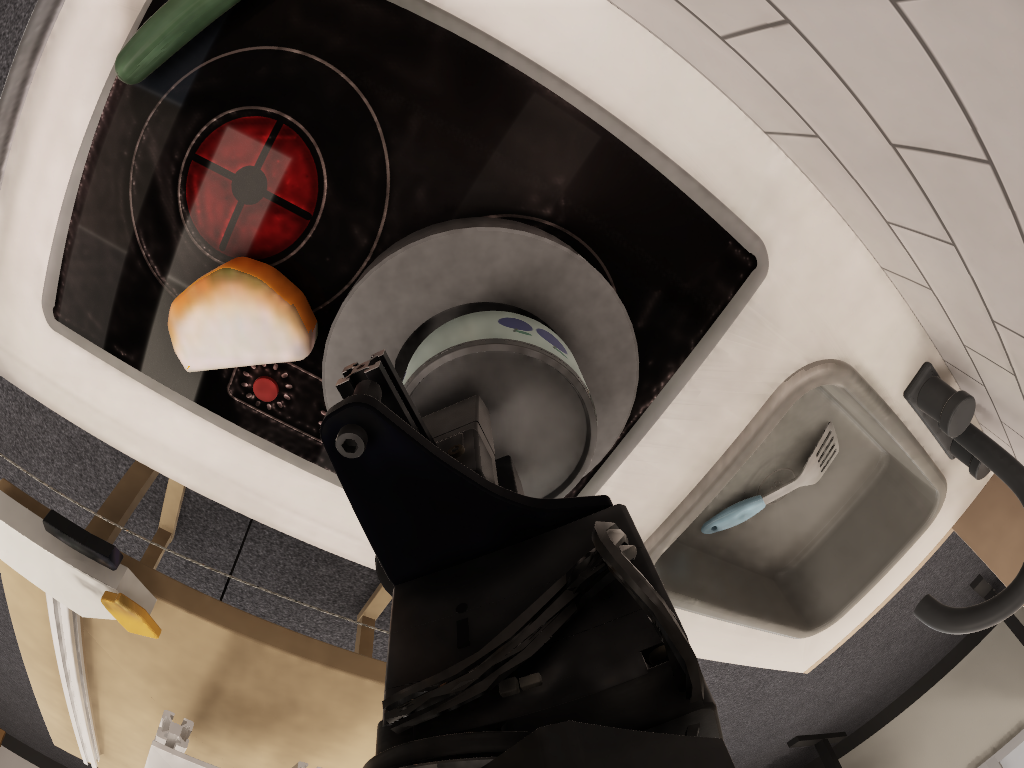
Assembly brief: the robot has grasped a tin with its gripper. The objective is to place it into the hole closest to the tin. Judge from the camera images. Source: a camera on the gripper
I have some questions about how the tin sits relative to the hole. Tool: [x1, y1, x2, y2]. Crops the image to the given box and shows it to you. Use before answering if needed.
[340, 220, 730, 610]
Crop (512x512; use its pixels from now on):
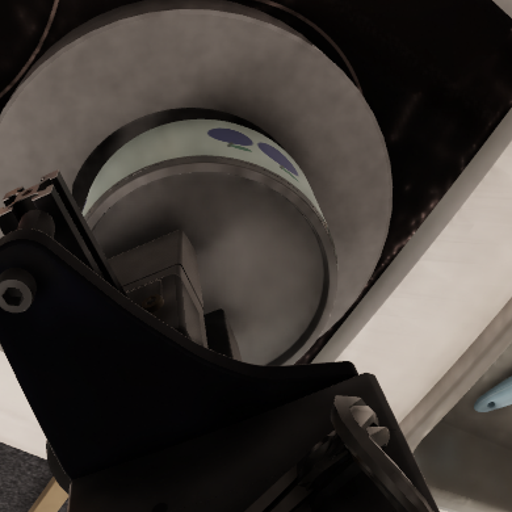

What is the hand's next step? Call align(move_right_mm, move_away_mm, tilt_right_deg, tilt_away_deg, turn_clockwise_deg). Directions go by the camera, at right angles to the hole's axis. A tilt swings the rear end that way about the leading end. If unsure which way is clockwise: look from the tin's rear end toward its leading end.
align(-2.9, -0.7, 3, 2, 0)
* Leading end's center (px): (200, 233)
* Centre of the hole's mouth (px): (188, 224)
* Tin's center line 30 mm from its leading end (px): (203, 291)
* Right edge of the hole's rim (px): (307, 205)
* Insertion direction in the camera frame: [-0.12, -0.45, 0.89]
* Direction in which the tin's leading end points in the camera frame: [-0.05, -0.42, 0.91]
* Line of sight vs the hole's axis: 28 degrees
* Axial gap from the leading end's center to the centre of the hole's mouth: 4.9 mm
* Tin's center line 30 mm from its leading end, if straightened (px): (211, 294)
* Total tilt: 4 degrees
